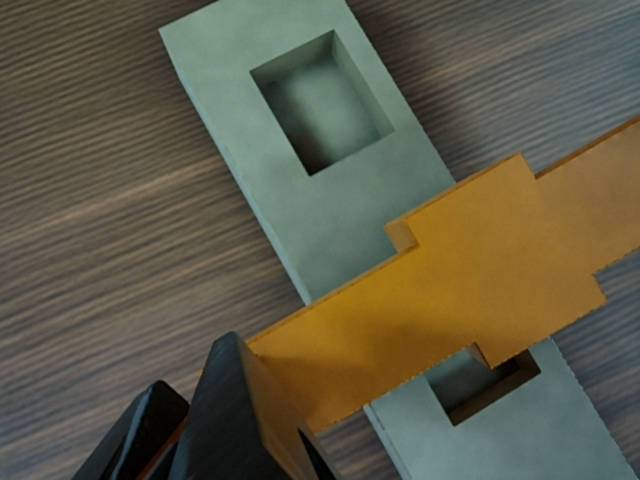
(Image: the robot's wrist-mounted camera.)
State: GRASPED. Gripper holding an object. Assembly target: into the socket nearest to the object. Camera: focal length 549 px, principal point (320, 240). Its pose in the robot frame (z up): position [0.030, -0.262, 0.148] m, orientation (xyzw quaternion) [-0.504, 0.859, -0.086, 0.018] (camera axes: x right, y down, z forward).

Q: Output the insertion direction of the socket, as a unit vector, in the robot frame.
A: [0.00, 0.00, -1.00]
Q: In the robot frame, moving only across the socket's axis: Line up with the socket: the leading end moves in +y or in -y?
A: +y
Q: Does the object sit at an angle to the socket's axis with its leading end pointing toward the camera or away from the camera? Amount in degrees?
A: Away, 5°
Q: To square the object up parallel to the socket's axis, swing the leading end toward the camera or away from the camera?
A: Toward
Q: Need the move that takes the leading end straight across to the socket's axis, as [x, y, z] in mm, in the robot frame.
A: [-16.3, 7.2, 0.0]
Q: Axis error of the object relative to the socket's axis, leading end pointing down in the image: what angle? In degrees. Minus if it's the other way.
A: -8
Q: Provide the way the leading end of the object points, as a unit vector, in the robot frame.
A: [0.10, -0.13, -0.99]
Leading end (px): (459, 256)
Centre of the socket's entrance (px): (463, 340)
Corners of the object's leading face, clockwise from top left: (382, 226), (470, 175), (535, 287), (447, 338)
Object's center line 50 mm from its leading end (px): (557, 263)
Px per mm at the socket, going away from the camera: 4.4
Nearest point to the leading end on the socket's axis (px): (470, 340)
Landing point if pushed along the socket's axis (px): (452, 260)
